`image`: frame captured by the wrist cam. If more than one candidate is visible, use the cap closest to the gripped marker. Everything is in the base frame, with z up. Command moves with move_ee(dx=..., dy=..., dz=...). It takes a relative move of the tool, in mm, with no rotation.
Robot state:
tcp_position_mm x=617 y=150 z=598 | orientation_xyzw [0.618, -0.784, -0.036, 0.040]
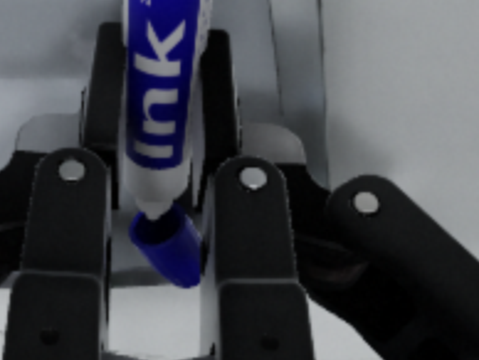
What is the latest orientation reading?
[0.618, -0.784, -0.036, 0.040]
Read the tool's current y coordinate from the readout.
150 mm
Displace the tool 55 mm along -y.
move_ee(dx=0, dy=-55, dz=0)
